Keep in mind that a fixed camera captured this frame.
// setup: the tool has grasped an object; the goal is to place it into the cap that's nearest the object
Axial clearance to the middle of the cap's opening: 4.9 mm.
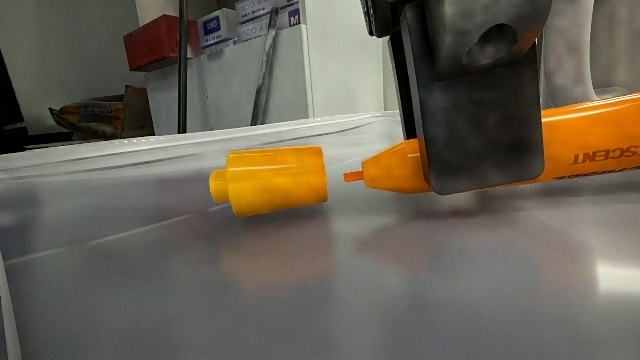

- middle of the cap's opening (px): x=323, y=173
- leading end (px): x=344, y=177
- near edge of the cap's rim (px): x=325, y=172
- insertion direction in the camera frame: [-0.99, 0.12, -0.06]
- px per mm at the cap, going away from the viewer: 0.3
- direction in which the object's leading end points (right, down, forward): [-0.98, 0.15, 0.15]
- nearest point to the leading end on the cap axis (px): x=340, y=171
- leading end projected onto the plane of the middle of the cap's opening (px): x=325, y=179
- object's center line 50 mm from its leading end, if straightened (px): x=524, y=155

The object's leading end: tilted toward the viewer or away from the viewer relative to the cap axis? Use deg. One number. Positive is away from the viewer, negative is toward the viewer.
+12.0

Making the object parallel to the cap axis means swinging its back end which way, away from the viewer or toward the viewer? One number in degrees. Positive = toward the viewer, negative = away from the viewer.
-12.0

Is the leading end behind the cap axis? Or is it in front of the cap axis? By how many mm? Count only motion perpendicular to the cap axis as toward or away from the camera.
Unclear from this view: probably between 12.0 mm in front and 5.0 mm behind. A closer look or another angle would help.

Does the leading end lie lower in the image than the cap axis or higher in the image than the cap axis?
lower

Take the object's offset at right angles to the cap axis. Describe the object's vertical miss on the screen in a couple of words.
Too far down

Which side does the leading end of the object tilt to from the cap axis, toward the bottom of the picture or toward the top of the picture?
down

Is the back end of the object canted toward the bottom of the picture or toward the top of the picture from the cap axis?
up
